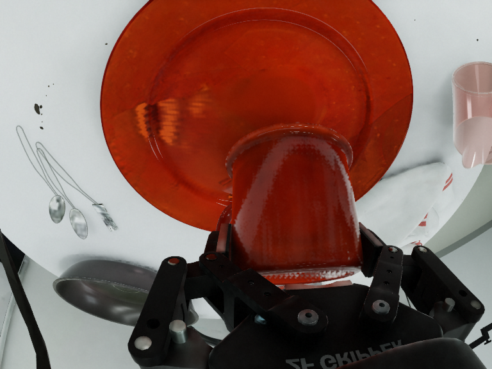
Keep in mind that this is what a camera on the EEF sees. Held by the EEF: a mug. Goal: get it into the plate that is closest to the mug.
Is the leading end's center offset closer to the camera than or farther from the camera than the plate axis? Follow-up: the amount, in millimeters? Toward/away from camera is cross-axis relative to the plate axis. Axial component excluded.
15.6 mm farther

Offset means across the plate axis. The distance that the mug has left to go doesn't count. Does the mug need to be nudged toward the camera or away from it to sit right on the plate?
Toward it

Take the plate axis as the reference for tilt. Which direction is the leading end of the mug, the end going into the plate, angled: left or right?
right

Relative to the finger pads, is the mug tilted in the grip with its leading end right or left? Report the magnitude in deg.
0 degrees

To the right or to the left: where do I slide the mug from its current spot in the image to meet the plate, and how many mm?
To the left, 20.6 mm

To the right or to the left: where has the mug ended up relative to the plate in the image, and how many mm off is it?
To the right, 20.6 mm

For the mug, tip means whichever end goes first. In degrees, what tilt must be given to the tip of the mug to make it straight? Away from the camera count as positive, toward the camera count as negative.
+16°

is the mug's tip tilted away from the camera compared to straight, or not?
no

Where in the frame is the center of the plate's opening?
(253, 134)

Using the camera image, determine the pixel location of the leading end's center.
(289, 164)

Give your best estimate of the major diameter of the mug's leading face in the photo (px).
127

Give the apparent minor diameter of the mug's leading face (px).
72

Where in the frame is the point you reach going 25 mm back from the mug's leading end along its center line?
(292, 195)

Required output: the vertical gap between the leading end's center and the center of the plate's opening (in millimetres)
25.5

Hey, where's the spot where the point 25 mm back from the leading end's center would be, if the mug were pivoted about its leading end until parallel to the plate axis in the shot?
(297, 189)

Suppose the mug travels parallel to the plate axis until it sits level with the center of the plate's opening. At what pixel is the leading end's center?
(283, 144)
